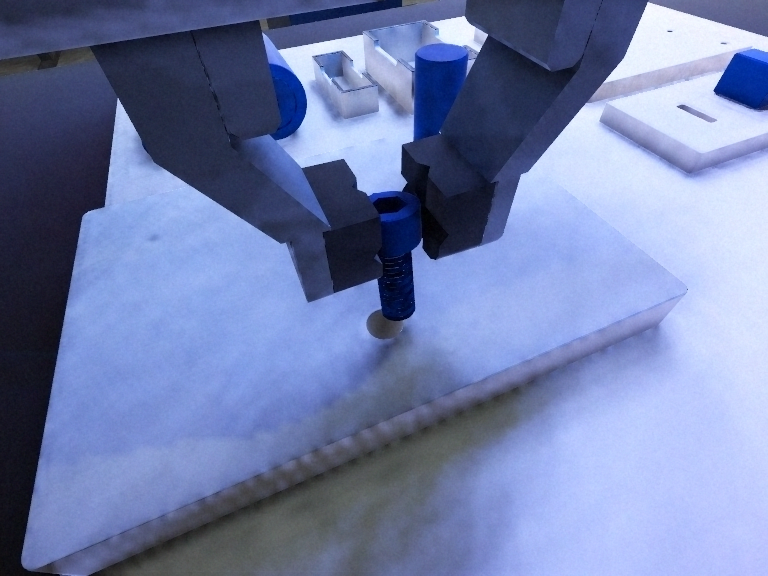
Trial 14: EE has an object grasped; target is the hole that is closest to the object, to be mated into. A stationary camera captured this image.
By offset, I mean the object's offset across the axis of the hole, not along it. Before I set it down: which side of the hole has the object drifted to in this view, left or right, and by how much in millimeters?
Right, 3.5 millimeters
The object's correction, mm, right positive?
-3.5 mm
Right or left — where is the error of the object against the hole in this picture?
Right
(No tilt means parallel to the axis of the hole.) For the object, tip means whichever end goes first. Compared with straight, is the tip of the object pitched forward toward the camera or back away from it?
The tip is pitched forward toward the camera.
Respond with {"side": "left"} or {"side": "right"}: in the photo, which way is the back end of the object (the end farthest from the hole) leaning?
{"side": "left"}
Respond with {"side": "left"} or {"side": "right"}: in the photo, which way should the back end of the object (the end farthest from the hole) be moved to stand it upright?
{"side": "right"}
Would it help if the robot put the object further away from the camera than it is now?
No
